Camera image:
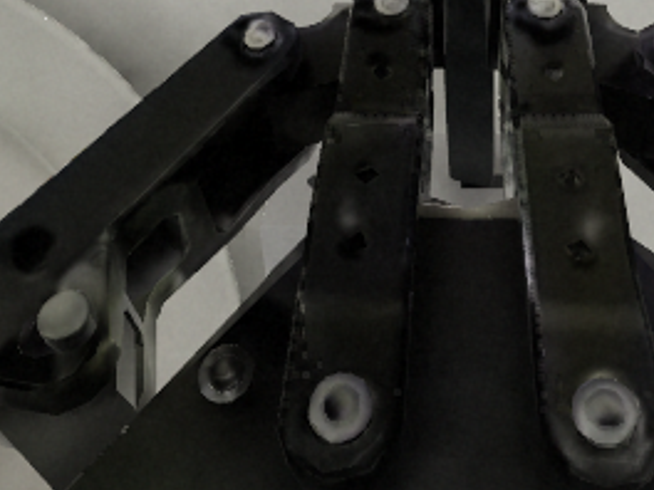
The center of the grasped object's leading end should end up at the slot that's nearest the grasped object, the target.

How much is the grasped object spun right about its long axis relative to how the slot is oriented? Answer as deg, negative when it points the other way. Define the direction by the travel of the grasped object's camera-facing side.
-12
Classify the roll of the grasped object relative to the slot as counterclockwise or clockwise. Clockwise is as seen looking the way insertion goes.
clockwise
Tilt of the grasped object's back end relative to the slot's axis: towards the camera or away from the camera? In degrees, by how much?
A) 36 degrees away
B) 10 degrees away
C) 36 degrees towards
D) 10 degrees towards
D
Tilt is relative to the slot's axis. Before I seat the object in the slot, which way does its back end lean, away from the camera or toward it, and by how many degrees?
Toward the camera, by 10 degrees.
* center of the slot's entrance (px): (487, 181)
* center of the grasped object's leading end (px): (471, 178)
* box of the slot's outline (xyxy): [460, 174, 514, 189]
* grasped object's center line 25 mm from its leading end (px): (471, 108)
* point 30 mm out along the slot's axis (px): (487, 81)
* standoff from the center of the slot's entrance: 0.5 mm
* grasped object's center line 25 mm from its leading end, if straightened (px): (471, 95)
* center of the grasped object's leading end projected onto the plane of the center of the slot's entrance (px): (471, 179)
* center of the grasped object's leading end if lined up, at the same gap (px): (487, 179)
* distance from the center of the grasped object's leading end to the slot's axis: 3.9 mm
